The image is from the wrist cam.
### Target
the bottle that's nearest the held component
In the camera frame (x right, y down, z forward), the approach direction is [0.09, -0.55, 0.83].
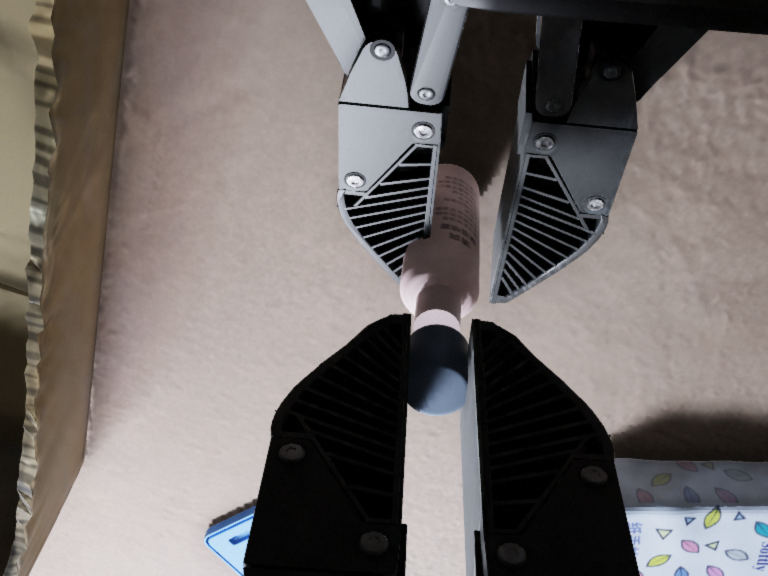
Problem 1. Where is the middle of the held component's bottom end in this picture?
(436, 349)

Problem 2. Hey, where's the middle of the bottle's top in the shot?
(436, 328)

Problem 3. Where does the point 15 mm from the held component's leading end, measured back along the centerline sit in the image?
(436, 390)

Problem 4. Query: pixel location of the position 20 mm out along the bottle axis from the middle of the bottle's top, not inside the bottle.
(433, 380)

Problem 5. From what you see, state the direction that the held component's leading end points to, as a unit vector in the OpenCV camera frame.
[0.05, -0.54, 0.84]

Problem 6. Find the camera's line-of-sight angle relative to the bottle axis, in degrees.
35.9 degrees

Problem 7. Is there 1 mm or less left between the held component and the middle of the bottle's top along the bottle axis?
No

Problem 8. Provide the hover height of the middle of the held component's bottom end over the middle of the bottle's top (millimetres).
14 mm

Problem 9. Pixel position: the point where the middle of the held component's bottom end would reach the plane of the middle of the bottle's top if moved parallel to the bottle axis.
(438, 315)

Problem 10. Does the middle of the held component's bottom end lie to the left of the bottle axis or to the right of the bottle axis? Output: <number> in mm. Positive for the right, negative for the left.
0

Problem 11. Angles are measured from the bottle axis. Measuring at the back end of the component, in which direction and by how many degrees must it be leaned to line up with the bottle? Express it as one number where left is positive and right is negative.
+1.9°

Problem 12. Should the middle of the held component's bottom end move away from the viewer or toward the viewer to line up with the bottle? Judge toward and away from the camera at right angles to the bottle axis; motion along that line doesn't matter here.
Away
